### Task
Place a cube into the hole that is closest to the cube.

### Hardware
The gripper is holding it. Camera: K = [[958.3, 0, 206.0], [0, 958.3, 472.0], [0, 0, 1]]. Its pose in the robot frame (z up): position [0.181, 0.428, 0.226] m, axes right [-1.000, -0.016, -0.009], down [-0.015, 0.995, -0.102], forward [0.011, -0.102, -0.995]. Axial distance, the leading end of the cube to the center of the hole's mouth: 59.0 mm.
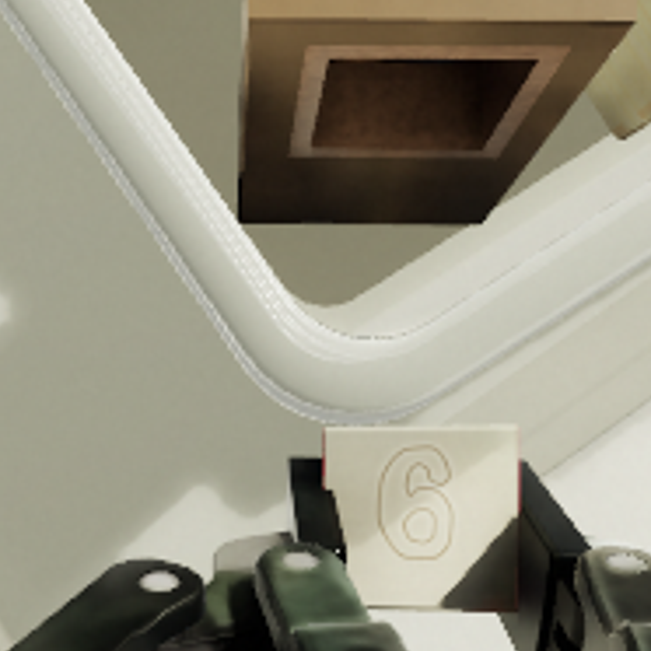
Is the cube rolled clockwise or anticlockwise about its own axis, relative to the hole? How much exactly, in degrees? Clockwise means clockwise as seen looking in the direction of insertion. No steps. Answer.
Anticlockwise, 9°
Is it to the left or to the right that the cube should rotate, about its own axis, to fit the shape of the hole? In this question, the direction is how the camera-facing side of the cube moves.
Right
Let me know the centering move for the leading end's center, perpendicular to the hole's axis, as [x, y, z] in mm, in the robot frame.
[0.5, 0.0, 1.9]
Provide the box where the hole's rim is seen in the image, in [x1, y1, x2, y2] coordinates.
[309, 58, 539, 150]
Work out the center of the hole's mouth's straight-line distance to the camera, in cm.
18.7 cm
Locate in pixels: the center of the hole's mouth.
[412, 108]
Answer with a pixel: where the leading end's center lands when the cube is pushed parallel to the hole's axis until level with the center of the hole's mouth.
[413, 113]
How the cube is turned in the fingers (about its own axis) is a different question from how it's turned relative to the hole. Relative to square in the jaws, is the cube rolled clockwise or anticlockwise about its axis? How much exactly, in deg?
Anticlockwise, 9°
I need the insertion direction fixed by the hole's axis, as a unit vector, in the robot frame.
[0.00, -1.00, 0.00]
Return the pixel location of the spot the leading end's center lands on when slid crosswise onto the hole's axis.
[415, 434]
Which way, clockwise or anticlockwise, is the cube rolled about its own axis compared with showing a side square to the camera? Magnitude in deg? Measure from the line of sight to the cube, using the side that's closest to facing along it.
Clockwise, 3°
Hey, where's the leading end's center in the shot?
[415, 436]
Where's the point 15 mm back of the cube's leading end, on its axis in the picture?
[415, 522]
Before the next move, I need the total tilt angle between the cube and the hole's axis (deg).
1°
